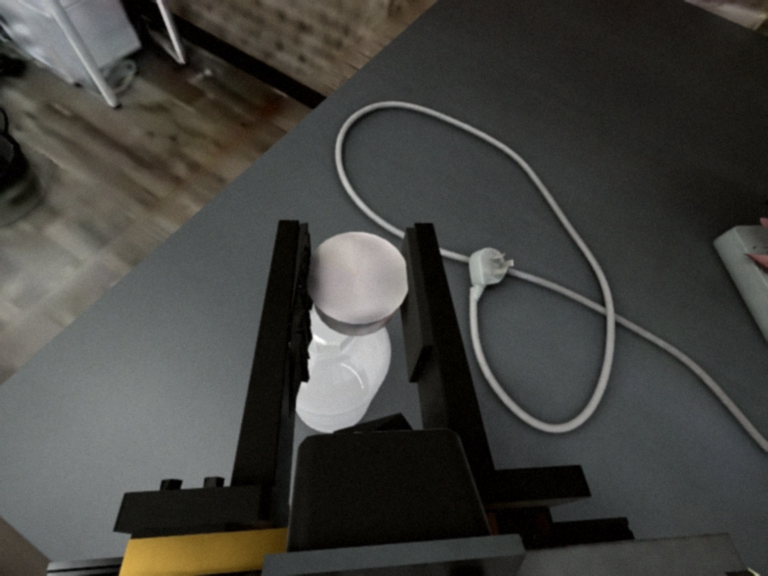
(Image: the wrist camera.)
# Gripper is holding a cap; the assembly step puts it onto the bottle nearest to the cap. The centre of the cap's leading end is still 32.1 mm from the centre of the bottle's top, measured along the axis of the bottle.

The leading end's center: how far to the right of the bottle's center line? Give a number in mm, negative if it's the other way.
11.0
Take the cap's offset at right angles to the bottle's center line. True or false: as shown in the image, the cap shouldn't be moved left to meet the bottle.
False
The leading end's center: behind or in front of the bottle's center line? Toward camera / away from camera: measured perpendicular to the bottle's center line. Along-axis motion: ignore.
In front
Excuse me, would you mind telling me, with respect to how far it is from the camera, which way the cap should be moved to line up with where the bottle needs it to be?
Farther from the camera
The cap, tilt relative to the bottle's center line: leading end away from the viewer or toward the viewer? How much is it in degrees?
Toward, 1°
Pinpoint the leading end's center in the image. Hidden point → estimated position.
[356, 296]
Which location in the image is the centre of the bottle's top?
[328, 318]
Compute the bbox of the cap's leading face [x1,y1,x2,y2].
[313, 259, 398, 336]
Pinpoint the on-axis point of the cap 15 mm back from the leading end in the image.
[357, 277]
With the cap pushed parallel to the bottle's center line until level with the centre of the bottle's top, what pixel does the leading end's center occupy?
[352, 325]
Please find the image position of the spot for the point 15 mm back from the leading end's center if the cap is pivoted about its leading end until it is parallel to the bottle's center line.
[358, 277]
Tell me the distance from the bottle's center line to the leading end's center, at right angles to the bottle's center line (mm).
11.4 mm
